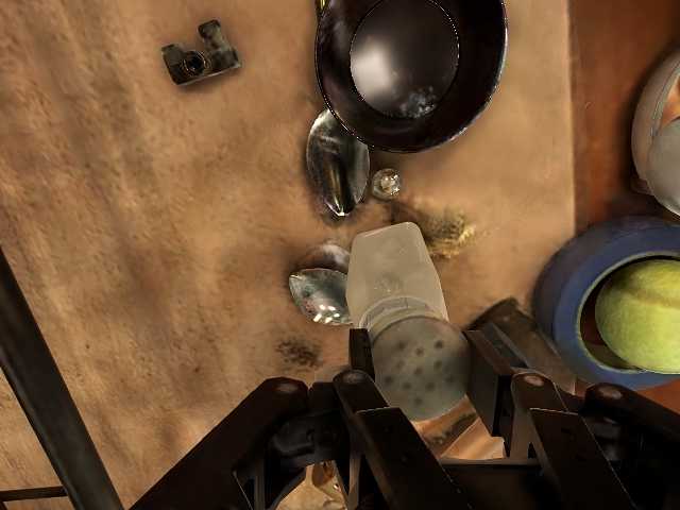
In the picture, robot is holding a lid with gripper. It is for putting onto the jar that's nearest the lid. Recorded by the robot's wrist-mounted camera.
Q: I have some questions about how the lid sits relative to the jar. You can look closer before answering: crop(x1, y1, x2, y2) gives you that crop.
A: crop(310, 290, 470, 450)
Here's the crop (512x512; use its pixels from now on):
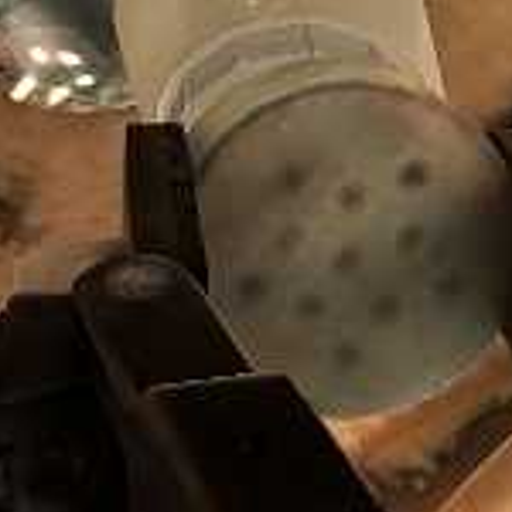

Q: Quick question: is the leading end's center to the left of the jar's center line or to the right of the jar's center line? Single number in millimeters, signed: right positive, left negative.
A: 2.1

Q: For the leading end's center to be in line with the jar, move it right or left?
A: left

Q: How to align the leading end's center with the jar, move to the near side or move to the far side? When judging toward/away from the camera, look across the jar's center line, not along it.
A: near side

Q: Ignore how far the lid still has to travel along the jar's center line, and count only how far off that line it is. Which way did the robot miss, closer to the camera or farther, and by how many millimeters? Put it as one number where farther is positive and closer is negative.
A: +1.6 mm

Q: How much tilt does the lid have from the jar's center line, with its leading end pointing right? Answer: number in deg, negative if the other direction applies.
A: -8

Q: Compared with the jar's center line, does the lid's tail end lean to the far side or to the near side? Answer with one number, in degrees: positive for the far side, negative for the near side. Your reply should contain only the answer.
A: -15

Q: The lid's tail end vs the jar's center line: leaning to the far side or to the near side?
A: near side

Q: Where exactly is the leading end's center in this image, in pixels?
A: [322, 211]

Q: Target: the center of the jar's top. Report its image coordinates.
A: [299, 172]

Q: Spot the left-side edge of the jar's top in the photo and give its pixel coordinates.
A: [164, 190]

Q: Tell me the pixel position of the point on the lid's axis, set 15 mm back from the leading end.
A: [347, 252]

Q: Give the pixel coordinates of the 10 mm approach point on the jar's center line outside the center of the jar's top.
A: [306, 216]

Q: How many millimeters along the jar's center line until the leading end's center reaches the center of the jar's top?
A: 7.0 mm

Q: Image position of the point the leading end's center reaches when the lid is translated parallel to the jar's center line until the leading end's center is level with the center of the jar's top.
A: [317, 180]

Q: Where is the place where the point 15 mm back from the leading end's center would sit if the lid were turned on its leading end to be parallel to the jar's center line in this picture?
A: [335, 286]
